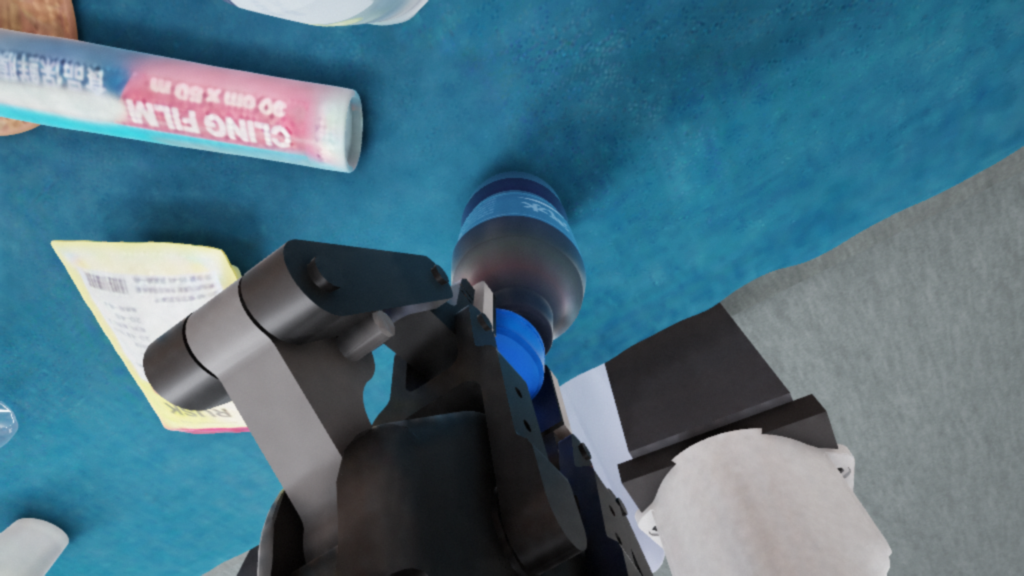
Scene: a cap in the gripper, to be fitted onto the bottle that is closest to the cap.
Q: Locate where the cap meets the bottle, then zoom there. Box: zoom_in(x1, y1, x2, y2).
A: zoom_in(400, 250, 600, 450)
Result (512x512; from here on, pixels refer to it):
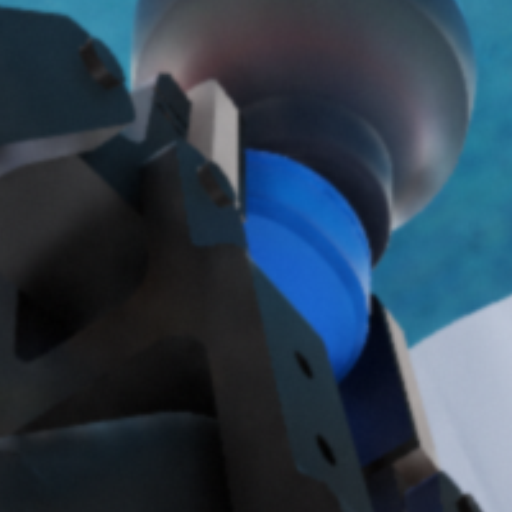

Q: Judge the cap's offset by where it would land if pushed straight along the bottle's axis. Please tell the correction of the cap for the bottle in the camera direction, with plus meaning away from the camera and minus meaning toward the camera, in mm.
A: -1.9 mm

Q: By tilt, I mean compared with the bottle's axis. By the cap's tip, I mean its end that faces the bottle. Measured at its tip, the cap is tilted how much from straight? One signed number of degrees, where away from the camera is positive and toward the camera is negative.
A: +5°

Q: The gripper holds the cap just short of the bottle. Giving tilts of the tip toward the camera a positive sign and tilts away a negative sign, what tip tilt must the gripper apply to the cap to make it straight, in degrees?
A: +5°

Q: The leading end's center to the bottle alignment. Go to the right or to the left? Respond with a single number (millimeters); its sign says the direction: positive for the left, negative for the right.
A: -6.1

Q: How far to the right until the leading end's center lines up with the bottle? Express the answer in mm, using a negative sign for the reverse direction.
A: +6.1

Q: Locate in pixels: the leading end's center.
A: (251, 256)

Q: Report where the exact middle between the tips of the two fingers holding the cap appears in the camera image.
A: (249, 259)

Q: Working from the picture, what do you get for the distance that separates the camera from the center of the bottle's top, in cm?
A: 16.7 cm

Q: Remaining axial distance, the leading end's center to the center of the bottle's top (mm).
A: 3.7 mm

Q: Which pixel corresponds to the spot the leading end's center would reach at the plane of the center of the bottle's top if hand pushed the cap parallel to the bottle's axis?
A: (252, 241)
